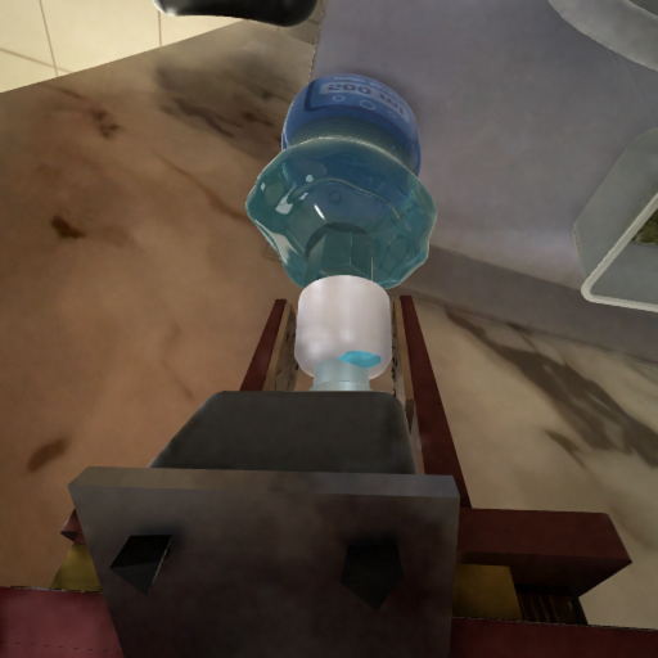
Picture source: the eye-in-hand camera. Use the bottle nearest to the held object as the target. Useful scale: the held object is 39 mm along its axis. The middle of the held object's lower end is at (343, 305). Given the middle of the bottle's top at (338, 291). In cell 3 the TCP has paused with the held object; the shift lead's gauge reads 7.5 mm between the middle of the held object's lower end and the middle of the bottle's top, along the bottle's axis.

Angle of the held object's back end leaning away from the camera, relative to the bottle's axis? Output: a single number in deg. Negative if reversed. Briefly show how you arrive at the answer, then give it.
Leading end at (343, 305)
30 mm back along its center line: (342, 386)
If it were straight, that would be at (338, 374)
The difference has a component of 14.2 px farther from the camera
At about 2.08 px/mm, that's 14.2 / 2.08 = 6.8 mm
Its back end leans asin(6.8 / 30) = 13° that way, so its leading end points closer to the camera
Answer: 13

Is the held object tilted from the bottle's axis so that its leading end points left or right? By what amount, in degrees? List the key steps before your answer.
Leading end at (343, 305)
30 mm back along its center line: (342, 386)
If it were straight, that would be at (338, 374)
The difference has a component of 5.0 px right
At about 3.45 px/mm, that's 5.0 / 3.45 = 1.4 mm
Its back end leans asin(1.4 / 30) = 3° that way, so its leading end points left
Answer: 3 deg left

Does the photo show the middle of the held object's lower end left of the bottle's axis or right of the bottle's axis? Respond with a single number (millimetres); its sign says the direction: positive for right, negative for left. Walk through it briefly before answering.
Leading end at (343, 305), bottle at (338, 291)
Gap along the axis ≈ 7.5 mm
Pushed straight on, it lands at (344, 291)
Its miss has a component of 6.0 px right
Scale that way ≈ 2.79 px/mm
Offset = 6.0 / 2.79 = 2.2 mm
Answer: 2.2
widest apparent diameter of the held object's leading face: 91 px
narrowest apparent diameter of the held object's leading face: 53 px
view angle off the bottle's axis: 39 deg
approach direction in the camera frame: [0.08, -0.70, 0.71]
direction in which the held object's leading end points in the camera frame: [0.04, -0.85, 0.53]
